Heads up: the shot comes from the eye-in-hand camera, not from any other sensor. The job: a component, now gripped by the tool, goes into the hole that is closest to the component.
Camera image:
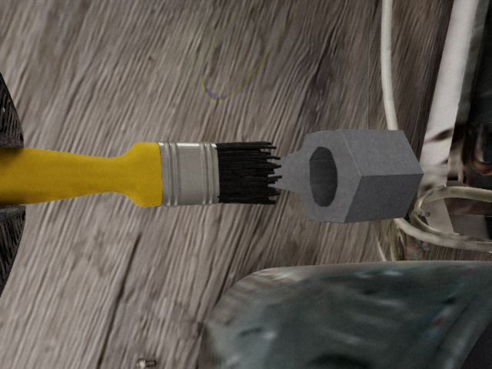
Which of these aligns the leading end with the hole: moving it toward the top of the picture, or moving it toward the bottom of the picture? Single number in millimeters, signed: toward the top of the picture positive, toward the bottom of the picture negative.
-3
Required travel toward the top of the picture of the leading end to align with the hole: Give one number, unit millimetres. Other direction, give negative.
-3
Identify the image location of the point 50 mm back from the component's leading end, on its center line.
(173, 174)
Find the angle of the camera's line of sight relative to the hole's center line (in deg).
50°
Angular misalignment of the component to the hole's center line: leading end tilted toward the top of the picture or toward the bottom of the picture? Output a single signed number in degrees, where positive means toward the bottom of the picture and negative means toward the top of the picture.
1
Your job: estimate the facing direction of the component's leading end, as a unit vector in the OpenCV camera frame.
[0.83, -0.02, 0.56]
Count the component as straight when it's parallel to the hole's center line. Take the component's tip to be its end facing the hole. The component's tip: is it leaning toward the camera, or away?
away
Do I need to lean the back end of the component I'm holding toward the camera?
No.
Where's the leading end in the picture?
(271, 172)
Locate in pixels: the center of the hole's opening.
(323, 176)
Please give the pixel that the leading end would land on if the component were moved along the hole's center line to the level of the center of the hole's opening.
(322, 171)
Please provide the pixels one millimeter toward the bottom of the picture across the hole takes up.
2.1
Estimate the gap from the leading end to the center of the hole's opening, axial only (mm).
30 mm
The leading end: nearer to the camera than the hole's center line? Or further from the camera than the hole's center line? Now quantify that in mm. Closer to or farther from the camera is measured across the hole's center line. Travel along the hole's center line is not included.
0 mm
